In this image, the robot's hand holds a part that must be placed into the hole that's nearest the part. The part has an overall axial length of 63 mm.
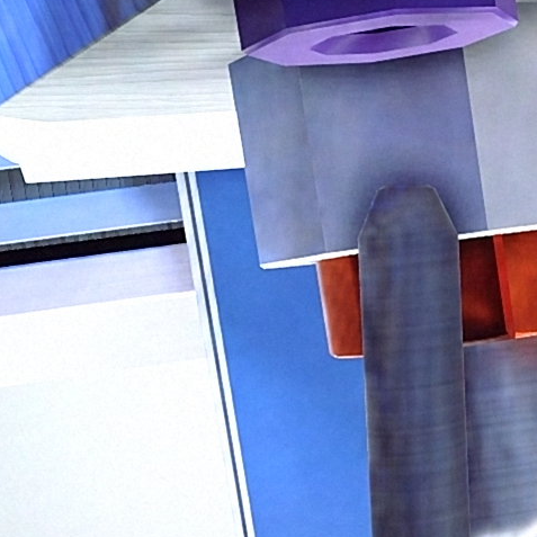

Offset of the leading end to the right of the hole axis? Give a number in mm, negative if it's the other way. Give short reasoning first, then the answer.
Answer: Leading end at [406, 186], hole at [382, 40]
Gap along the axis ≈ 10.2 mm
Pushed straight in, it lands at [384, 36]
Its miss has a component of 1.9 px to the right
Scale that way ≈ 14.5 px/mm
Offset = 1.9 / 14.5 = 0.1 mm
Answer: 0.1
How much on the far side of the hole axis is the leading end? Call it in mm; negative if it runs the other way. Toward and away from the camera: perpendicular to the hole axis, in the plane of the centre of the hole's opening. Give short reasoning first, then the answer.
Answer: Leading end at [406, 186], hole at [382, 40]
Gap along the axis ≈ 10.2 mm
Pushed straight in, it lands at [384, 36]
Its miss has a component of 4.0 px nearer to the camera
Scale that way ≈ 2.37 px/mm
Offset = 4.0 / 2.37 = 1.7 mm
Answer: -1.7
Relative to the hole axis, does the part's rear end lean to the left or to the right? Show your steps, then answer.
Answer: Leading end at [406, 186]
20 mm back along its center line: [418, 472]
If it were straight, that would be at [447, 468]
The difference has a component of 28.9 px to the left
At about 14.12 px/mm, that's 28.9 / 14.12 = 2.0 mm
Its rear end leans asin(2.0 / 20) = 6° that way, so its leading end points to the right
Answer: left
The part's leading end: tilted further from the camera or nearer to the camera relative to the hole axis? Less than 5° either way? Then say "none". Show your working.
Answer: If it were straight, the part would be seen about 87° from end-on
It's seen about 85° from end-on
Its rear end leans 87 - 85 = 2° nearer to the camera, so its leading end points further from the camera
Answer: none
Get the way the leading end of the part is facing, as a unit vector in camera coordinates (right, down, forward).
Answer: [-0.04, -1.00, -0.09]
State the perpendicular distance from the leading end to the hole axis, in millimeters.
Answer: 1.7
